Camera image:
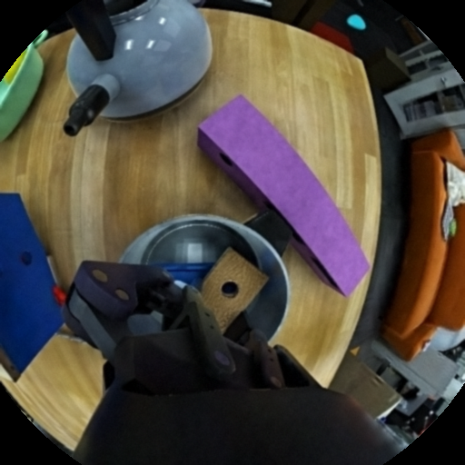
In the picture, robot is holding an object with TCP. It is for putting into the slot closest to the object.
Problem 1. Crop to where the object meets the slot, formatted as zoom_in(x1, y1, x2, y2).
zoom_in(180, 180, 330, 330)
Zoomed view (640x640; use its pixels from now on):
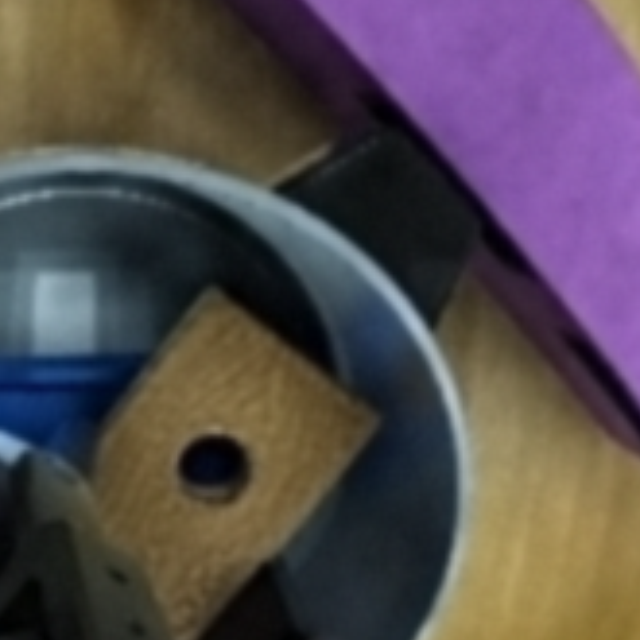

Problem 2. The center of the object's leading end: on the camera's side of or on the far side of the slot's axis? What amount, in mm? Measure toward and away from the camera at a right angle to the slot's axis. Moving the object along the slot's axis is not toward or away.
Can't tell exactly from this view: somewhere between 6 mm to the camera's side and 6 mm to the far side. A closer look or another angle would help.

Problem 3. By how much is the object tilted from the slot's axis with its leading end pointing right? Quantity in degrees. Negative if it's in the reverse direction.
-7

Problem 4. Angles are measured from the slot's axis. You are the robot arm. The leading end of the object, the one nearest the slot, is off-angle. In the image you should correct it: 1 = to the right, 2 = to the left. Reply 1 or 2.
1

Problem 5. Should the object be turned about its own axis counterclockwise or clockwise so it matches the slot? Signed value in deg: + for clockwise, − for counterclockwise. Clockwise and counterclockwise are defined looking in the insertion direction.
10

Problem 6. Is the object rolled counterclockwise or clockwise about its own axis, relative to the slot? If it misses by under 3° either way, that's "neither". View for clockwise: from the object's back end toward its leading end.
counterclockwise

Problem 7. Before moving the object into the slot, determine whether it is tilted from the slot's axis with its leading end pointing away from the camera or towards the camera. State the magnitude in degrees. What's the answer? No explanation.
1° away

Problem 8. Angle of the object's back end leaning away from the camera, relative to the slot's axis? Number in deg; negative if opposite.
-1

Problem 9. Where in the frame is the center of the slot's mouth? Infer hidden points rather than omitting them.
(449, 188)

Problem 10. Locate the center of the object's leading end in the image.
(298, 350)

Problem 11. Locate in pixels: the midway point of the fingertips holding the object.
(148, 524)

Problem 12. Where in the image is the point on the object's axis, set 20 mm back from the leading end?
(232, 434)

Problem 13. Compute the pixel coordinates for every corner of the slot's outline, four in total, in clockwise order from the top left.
(366, 105), (390, 106), (528, 269), (498, 257)

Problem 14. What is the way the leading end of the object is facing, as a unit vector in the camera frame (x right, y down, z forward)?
[0.61, -0.79, 0.06]

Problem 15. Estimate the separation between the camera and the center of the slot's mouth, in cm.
15.2 cm

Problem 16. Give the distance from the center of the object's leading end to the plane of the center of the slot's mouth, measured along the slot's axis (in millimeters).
41

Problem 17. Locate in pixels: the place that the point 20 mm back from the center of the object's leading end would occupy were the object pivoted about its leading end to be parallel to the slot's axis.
(223, 426)

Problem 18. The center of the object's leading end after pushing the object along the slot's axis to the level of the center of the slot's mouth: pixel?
(447, 193)
